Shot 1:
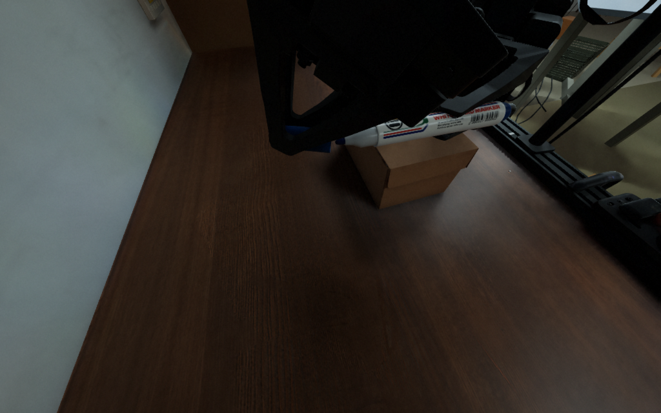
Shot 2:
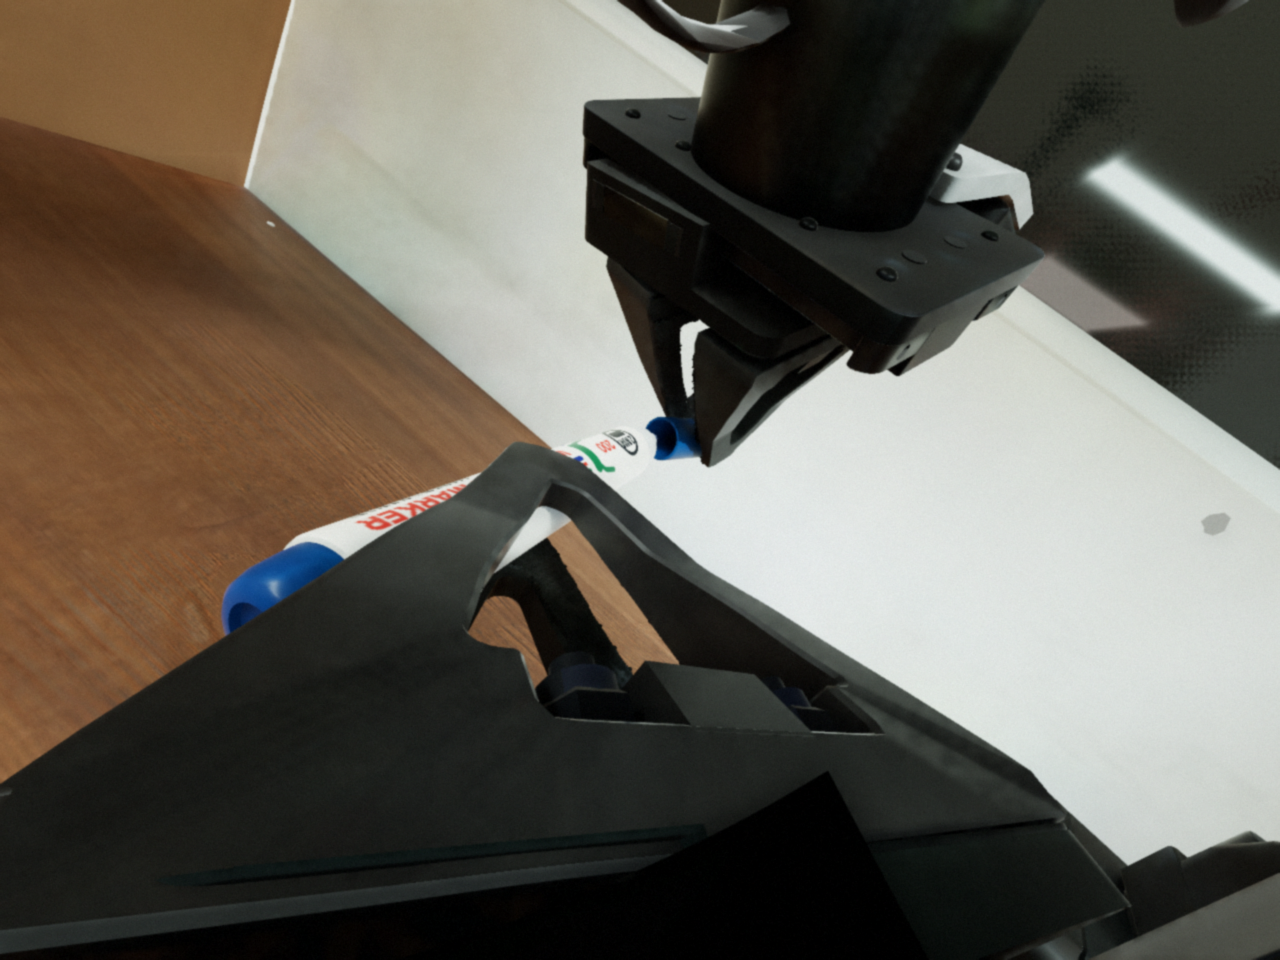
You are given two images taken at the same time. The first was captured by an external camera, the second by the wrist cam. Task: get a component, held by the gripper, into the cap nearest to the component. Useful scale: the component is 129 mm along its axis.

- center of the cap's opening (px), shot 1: [330, 141]
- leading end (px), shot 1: [335, 142]
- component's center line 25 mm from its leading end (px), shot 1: [370, 136]
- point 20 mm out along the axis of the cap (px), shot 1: [360, 144]
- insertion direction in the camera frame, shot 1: [-1.00, -0.10, 0.01]
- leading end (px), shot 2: [654, 437]
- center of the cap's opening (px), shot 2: [660, 438]
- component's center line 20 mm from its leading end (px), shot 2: [634, 447]
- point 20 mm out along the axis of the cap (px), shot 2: [624, 438]
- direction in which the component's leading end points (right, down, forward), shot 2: [0.34, -0.23, 0.91]
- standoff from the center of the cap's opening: 0.0029 m
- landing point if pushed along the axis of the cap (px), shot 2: [658, 437]
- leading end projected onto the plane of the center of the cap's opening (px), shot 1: [330, 142]
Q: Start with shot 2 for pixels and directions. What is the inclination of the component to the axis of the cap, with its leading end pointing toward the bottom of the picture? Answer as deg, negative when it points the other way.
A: -8.7
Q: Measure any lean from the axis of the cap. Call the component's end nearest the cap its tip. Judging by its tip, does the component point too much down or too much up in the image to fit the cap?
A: up
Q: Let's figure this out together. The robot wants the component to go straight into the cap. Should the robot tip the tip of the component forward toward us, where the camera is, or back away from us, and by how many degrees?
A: Forward toward us, 16.9 degrees.
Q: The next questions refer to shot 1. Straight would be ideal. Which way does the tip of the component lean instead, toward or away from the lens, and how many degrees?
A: Toward the lens, 12.2°
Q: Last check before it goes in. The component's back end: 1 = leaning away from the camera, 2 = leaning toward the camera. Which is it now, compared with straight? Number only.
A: 1
